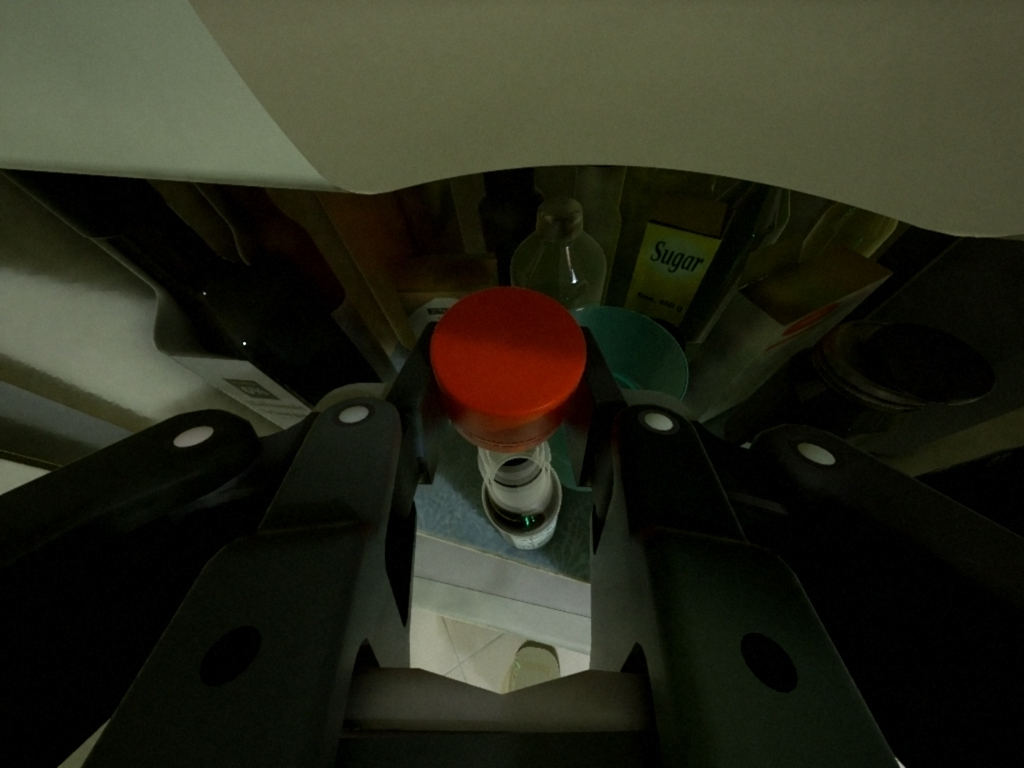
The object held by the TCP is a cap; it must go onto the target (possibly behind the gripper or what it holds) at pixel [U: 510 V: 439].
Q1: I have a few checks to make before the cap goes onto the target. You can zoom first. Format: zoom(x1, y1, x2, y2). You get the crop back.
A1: zoom(360, 270, 630, 540)
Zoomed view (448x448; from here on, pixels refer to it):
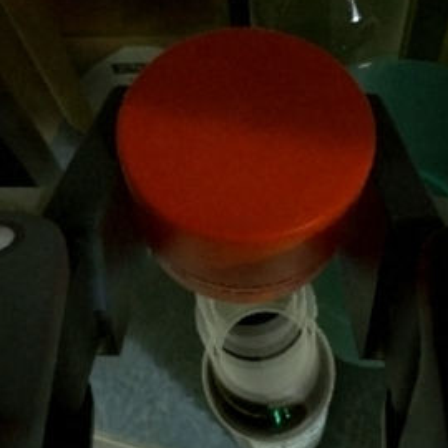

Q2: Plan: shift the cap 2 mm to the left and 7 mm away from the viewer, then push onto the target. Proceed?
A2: Not yet. Tilt the cap's top 5.4° to the left and 5.4° away from the viewer, pivoting on its bottom. Then make that move, and slide it straight on.
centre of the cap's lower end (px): [243, 204]
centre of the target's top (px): [250, 281]
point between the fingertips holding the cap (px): [245, 144]
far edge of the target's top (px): [240, 233]
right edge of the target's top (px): [304, 271]
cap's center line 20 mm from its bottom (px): [246, 132]
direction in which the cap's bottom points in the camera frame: [-0.03, 0.47, 0.88]

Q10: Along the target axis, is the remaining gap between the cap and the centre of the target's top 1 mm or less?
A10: no
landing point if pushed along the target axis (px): [262, 309]
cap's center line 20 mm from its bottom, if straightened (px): [229, 122]
